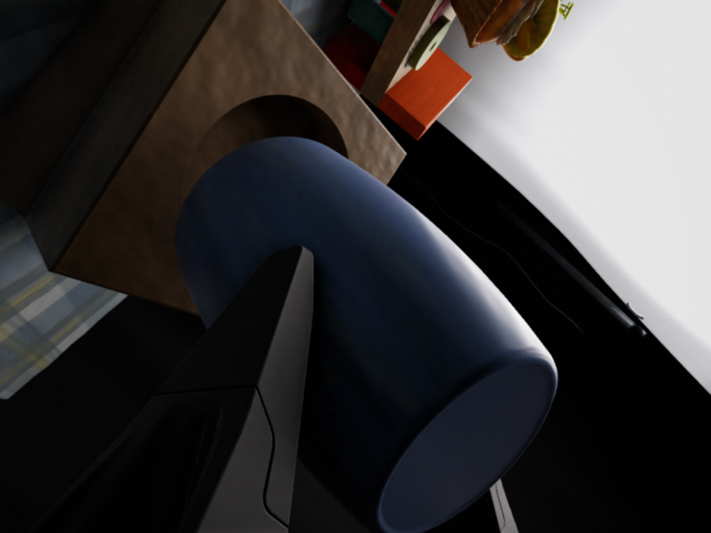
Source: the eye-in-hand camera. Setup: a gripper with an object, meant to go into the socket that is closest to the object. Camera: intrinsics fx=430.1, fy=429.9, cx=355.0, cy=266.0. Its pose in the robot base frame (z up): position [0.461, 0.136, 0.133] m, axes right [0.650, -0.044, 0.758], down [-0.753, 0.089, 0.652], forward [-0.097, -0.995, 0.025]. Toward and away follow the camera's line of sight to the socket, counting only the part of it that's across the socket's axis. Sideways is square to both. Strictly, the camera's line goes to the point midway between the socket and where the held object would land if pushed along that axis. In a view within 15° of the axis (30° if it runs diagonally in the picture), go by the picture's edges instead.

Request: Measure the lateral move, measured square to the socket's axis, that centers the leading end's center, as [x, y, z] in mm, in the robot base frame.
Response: [12.5, -1.0, -1.8]
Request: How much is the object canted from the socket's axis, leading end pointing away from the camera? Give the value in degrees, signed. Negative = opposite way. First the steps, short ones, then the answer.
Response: If it were straight, the object would be seen about 41° from end-on
It's seen about 34° from end-on
Its rear end leans 41 - 34 = 7° nearer to the camera, so its leading end points further from the camera
Final answer: +7
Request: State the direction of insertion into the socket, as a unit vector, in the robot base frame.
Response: [-0.16, -0.64, -0.76]
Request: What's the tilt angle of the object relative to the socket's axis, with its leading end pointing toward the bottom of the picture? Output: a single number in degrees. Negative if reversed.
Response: -6
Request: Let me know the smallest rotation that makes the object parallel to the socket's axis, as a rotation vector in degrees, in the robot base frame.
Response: [8, 4, -5]
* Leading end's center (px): (280, 236)
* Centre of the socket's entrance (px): (276, 195)
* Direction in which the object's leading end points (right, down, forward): [-0.51, -0.47, 0.72]
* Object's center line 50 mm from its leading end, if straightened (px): (366, 298)
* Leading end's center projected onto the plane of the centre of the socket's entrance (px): (259, 221)
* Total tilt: 10°
